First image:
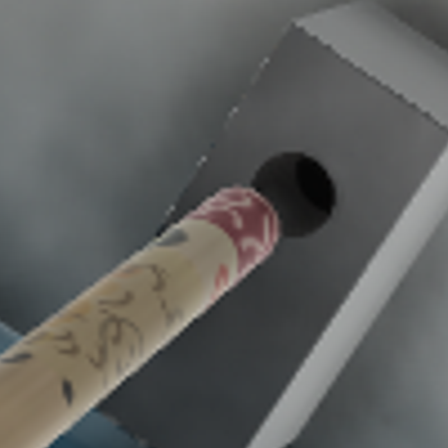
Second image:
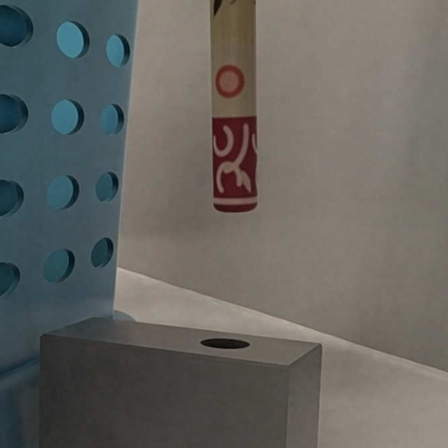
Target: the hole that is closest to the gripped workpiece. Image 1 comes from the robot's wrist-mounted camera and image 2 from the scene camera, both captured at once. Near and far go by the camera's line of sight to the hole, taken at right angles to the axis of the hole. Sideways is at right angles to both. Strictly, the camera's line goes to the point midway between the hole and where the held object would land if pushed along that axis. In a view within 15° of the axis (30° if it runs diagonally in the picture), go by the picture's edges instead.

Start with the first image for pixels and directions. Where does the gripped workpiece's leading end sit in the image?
[243, 223]

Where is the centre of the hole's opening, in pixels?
[292, 194]

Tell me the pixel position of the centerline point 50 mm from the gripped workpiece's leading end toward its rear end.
[79, 355]

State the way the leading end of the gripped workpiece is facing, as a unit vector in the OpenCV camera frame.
[0.38, -0.14, 0.92]

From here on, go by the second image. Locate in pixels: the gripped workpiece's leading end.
[235, 211]

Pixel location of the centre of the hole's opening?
[225, 343]

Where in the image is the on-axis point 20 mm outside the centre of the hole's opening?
[229, 227]

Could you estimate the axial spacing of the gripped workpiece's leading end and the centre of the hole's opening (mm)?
22.9 mm

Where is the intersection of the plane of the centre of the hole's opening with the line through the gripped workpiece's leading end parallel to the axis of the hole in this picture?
[230, 345]

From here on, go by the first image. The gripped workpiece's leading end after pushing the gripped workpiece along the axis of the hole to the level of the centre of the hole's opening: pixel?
[310, 190]

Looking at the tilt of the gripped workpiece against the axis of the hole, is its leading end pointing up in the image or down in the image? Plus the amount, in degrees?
up, 4.0°

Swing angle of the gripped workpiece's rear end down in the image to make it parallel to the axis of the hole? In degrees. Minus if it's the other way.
-4.0

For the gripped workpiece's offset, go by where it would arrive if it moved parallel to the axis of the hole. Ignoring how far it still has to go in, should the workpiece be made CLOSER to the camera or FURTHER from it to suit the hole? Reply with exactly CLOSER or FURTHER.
FURTHER

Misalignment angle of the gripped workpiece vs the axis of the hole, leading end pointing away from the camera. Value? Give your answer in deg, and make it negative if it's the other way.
+0.2

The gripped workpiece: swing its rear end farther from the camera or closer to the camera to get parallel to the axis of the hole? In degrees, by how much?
farther, 0.2°
